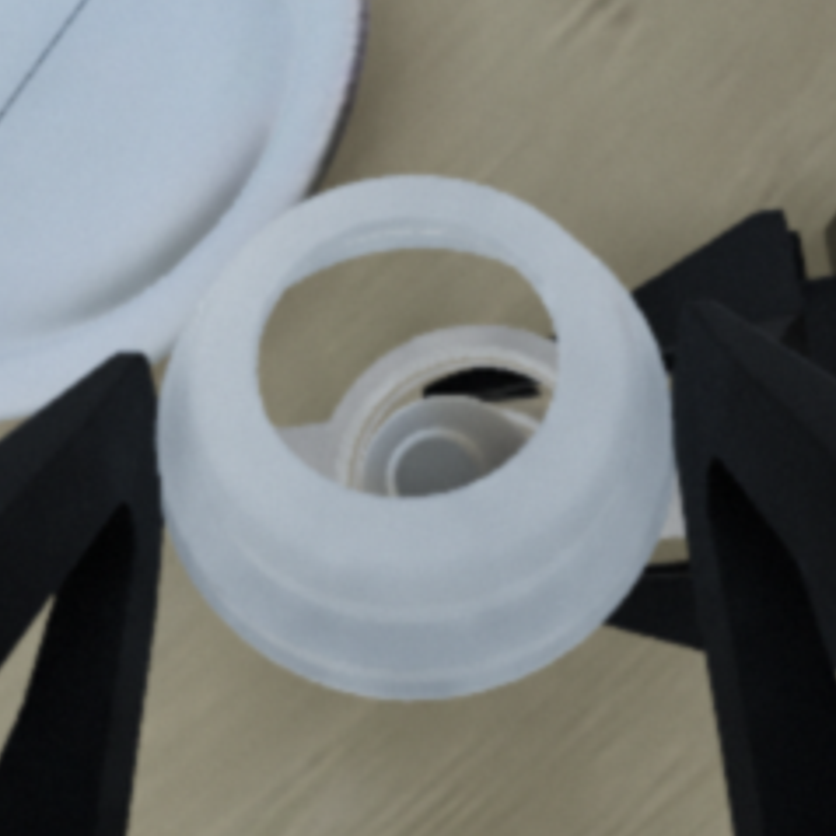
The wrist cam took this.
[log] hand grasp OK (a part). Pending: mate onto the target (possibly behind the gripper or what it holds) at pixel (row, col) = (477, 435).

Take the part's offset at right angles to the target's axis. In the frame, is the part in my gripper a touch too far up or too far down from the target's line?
up
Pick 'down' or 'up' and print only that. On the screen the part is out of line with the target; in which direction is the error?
up
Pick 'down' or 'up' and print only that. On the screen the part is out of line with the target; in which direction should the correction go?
down
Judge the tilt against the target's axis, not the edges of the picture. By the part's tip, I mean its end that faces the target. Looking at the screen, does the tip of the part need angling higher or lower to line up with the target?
Higher
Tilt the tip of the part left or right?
Right
